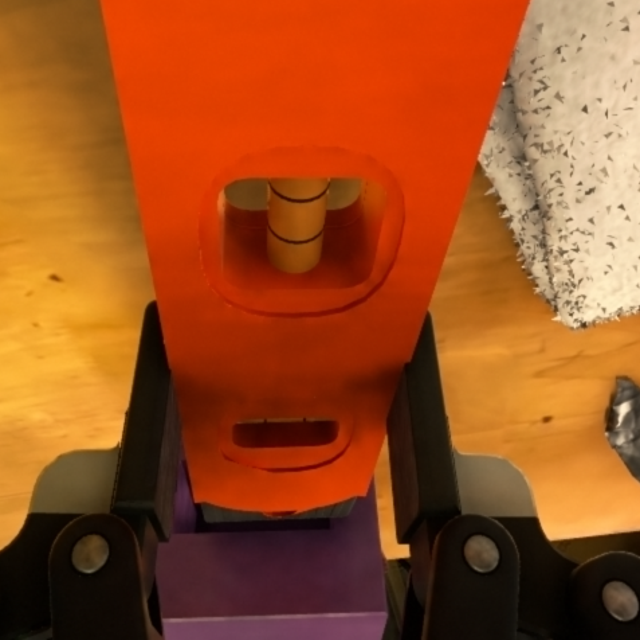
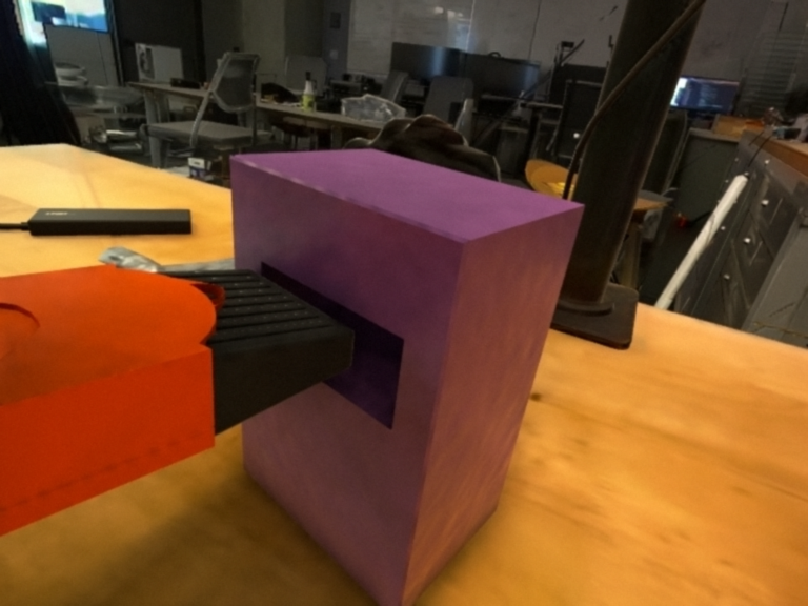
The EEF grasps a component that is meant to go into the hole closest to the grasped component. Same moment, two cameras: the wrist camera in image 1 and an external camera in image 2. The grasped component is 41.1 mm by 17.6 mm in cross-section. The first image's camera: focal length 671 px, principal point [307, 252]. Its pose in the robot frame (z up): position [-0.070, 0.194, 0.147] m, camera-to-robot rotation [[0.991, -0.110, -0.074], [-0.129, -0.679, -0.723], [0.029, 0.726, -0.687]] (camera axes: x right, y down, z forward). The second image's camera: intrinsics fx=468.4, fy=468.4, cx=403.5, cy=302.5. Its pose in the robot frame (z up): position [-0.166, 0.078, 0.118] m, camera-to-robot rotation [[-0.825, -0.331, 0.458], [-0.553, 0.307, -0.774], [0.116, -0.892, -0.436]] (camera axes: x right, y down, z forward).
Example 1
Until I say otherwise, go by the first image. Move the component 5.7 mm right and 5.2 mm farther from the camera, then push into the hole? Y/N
No. That move goes the wrong way. Tilt the component's back end 3 degrees left and 3 degrees farther from the camera, pivoting on its leading end. Shift the component 5.7 mm left and 5.2 mm farther from the camera. Then slide it straight in.
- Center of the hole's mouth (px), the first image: [254, 493]
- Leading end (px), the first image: [276, 505]
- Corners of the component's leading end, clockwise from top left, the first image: [206, 493], [345, 487], [348, 518], [204, 524]
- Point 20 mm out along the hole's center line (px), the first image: [250, 461]
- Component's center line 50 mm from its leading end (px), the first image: [282, 424]
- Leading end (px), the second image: [297, 312]
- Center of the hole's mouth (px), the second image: [321, 339]
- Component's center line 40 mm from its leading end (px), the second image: [84, 364]
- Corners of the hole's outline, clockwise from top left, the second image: [260, 260], [404, 339], [391, 430], [261, 339]
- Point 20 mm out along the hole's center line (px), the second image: [238, 373]
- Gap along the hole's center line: 1.5 mm
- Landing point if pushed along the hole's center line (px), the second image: [303, 310]
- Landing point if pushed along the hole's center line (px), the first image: [277, 507]

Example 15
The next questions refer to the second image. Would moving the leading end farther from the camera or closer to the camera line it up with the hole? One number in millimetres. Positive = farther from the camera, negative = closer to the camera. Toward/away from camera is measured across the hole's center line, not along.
-2.5

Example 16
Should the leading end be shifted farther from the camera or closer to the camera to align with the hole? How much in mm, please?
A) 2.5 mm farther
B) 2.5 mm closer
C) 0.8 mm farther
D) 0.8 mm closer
B
